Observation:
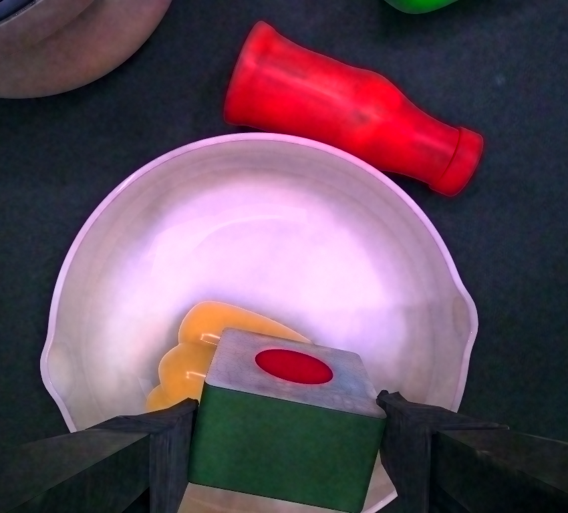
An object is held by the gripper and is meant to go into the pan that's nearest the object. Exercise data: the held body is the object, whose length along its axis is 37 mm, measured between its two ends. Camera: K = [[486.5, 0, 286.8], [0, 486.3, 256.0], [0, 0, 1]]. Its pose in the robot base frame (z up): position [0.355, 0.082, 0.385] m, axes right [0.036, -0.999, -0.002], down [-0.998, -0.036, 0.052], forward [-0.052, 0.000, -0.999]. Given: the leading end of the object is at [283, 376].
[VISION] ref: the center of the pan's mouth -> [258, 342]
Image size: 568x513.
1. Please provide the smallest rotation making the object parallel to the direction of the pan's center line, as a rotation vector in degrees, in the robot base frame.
[-1, 6, 0]

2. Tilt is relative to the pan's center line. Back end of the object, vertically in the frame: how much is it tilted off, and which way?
6.1°, down

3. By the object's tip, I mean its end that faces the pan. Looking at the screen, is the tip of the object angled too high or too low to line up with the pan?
Too high

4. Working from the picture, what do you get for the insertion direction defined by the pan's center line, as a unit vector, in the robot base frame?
[0.00, 0.00, -1.00]

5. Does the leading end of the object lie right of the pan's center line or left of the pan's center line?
right

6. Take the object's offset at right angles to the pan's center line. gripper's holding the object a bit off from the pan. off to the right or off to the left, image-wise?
to the right

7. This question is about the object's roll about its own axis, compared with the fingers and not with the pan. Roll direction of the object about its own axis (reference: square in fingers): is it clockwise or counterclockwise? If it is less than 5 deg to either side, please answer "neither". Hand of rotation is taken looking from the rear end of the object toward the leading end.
clockwise

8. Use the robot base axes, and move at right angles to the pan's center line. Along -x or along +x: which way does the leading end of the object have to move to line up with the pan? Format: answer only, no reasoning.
+x

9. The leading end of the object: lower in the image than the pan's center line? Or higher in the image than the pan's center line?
lower

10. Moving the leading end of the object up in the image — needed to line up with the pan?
yes

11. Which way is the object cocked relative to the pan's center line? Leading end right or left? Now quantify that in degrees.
left, 1.0 deg

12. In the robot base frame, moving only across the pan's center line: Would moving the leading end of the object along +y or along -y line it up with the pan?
+y

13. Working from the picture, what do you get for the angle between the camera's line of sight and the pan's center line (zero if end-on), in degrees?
13.5 deg

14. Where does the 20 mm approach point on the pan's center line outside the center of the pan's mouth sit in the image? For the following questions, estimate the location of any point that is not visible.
[253, 362]

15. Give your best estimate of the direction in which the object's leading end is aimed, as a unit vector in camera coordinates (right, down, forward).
[-0.02, -0.16, 0.99]

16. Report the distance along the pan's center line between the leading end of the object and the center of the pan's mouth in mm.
Unclear from nearly end-on: probably 0 to 11 mm. A look from the side would settle it.

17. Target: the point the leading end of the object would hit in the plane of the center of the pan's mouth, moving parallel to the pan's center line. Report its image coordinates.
[284, 371]

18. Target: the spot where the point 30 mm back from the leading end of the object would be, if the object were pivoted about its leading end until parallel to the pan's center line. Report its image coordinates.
[282, 418]

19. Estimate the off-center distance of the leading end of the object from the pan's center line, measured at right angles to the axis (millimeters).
10.7 mm
